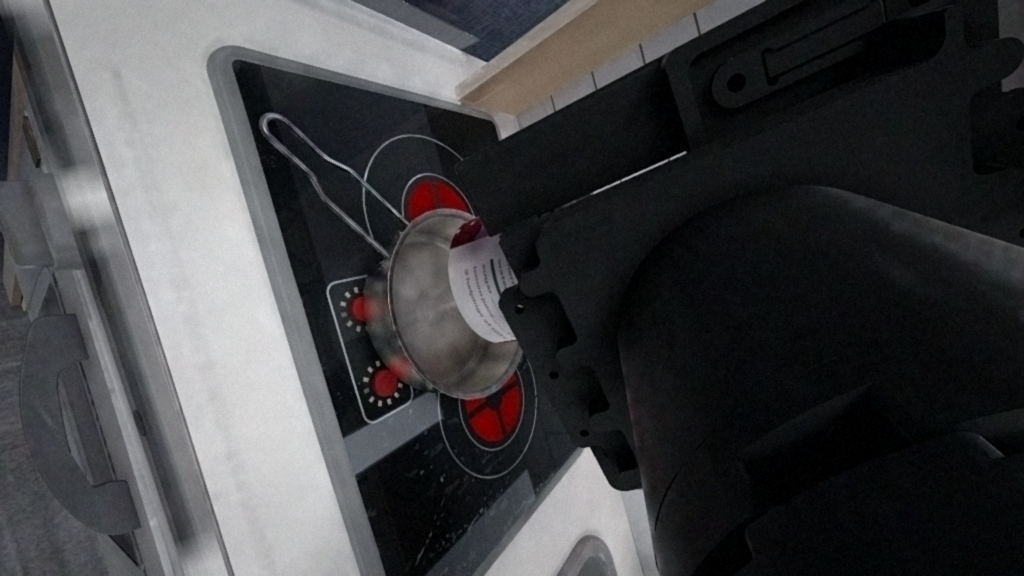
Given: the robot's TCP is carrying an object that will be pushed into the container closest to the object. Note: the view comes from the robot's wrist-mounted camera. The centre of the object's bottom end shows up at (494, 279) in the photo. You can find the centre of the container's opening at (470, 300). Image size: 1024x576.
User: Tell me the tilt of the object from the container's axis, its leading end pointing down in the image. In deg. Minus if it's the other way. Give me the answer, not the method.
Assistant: -1
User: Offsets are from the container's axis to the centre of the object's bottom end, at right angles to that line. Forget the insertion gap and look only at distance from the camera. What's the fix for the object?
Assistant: Move it toward the camera.
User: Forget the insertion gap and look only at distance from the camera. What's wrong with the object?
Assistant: Too far from the camera.
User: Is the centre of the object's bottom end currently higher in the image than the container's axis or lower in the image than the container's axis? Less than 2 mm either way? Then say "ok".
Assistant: Higher
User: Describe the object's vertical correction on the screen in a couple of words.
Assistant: Move it down
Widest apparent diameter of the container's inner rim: 184 px
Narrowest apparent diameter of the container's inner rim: 128 px
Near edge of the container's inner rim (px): (396, 321)
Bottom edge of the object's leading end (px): (509, 340)
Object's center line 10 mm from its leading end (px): (509, 275)
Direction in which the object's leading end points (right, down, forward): [-0.79, 0.19, 0.58]
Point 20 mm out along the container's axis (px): (499, 293)
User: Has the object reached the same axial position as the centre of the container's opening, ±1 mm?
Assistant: No
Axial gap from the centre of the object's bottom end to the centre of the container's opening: 15.3 mm
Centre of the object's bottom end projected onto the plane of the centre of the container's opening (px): (472, 285)
